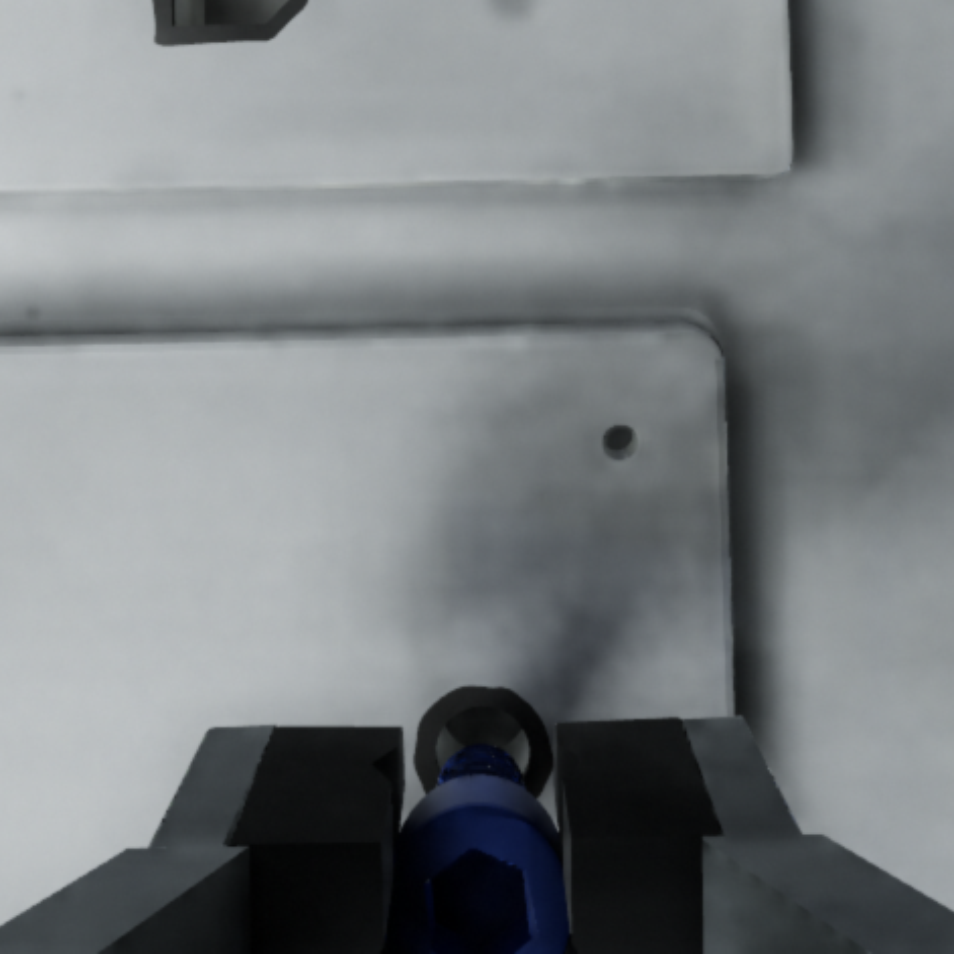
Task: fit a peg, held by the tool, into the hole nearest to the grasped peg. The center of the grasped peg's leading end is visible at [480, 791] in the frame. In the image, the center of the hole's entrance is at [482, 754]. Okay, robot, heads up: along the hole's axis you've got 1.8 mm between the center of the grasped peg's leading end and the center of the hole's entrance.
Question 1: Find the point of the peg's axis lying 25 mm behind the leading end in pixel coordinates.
[478, 892]
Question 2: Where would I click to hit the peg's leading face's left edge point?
[435, 789]
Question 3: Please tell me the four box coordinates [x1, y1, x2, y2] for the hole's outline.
[435, 706, 529, 802]
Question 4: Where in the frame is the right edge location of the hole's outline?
[530, 755]
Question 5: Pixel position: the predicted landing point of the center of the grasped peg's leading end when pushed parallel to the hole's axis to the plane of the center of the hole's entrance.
[481, 781]
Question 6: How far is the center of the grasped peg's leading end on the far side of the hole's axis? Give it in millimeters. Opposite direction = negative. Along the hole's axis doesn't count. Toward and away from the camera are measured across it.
2.5
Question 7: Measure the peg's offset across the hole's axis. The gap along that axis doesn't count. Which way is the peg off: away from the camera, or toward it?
away
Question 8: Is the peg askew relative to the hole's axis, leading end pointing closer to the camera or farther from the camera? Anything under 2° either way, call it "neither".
farther
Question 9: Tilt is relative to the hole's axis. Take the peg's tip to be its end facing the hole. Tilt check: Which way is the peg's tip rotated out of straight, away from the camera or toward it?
The tip is rotated 13° away from the camera.
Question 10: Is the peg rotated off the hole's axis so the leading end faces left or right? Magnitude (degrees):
0°
